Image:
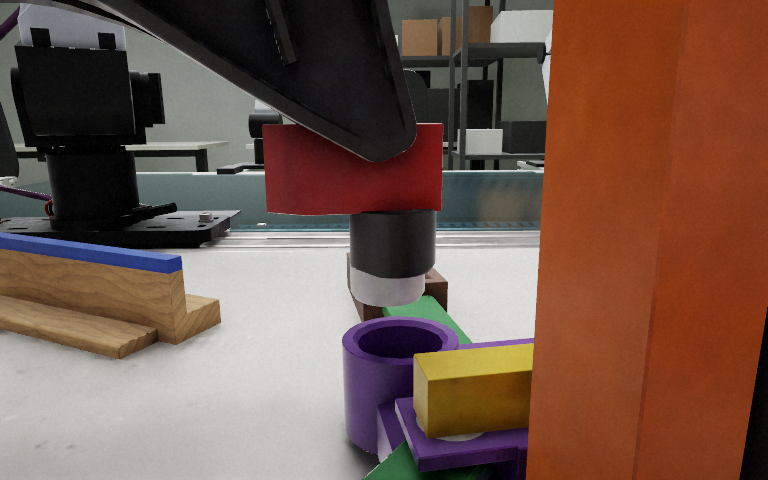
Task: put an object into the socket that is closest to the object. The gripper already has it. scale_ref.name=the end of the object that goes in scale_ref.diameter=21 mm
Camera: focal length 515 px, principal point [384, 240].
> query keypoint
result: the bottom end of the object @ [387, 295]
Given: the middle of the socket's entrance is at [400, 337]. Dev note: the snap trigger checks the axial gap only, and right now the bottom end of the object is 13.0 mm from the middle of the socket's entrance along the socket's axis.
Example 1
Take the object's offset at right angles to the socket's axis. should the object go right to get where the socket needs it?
yes
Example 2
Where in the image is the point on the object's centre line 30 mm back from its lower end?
[387, 191]
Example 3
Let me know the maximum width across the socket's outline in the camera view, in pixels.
91 px
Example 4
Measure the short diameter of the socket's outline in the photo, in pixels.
37 px
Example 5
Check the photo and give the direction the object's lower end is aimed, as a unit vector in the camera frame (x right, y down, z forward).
[0.01, 0.97, 0.23]
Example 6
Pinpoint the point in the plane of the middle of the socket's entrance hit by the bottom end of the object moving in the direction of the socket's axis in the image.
[388, 338]
